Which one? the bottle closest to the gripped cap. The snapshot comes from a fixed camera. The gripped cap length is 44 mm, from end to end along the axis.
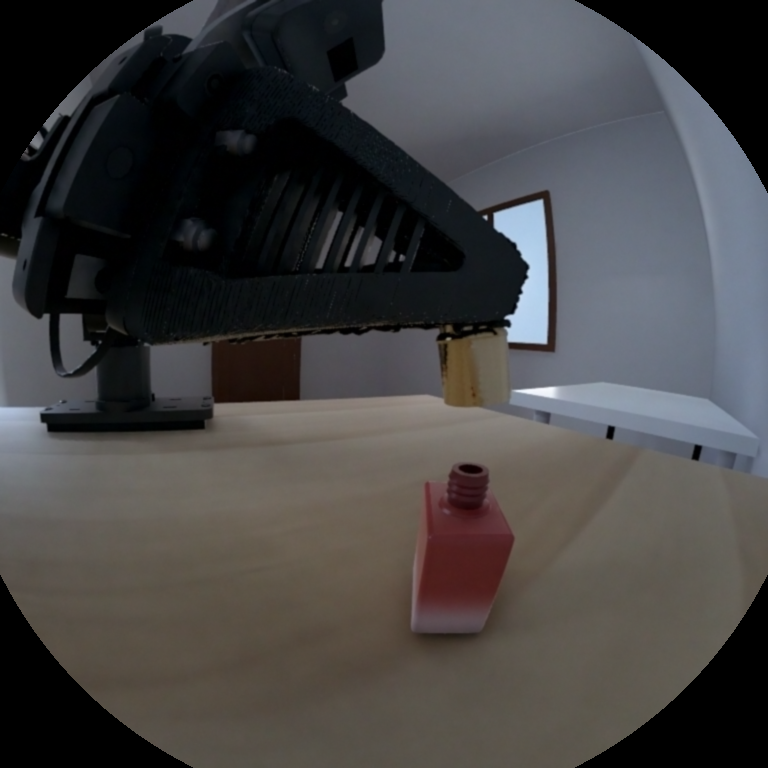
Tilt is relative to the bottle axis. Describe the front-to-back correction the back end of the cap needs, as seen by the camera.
Leaning away from the camera

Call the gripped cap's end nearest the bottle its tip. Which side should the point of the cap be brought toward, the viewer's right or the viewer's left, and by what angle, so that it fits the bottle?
The viewer's left, 10.0°

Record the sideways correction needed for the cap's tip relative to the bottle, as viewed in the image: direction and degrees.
Left, 10.0°

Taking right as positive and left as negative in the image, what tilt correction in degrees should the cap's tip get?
-10.0°
